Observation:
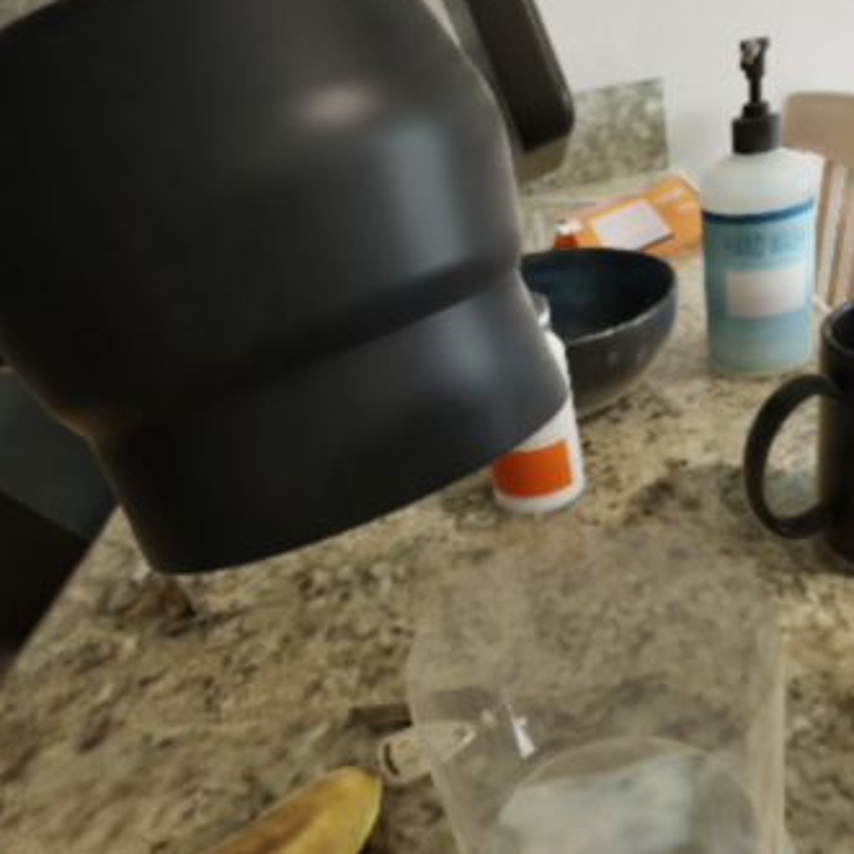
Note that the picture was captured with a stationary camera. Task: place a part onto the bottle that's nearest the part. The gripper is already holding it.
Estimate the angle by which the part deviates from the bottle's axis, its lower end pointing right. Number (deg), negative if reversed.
8
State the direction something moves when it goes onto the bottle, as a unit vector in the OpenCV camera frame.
[0.15, 0.82, 0.56]
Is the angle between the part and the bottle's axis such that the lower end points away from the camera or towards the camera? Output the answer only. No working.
towards
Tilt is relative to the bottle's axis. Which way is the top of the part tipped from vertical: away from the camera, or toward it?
away
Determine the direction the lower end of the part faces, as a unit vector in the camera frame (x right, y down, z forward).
[0.33, 0.88, 0.33]
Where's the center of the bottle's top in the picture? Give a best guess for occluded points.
(587, 631)
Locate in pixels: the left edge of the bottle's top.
(405, 680)
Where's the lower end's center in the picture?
(365, 465)
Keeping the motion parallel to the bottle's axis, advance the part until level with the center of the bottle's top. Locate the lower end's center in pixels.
(416, 618)
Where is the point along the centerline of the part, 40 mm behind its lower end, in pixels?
(190, 78)
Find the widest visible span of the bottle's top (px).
374 px
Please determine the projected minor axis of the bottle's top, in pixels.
254 px
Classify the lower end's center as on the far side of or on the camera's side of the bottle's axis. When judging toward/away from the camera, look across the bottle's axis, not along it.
far side
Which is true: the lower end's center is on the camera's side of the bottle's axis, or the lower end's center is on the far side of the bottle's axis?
far side
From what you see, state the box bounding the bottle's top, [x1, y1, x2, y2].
[408, 524, 777, 784]
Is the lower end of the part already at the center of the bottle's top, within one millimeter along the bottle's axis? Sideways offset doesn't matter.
no
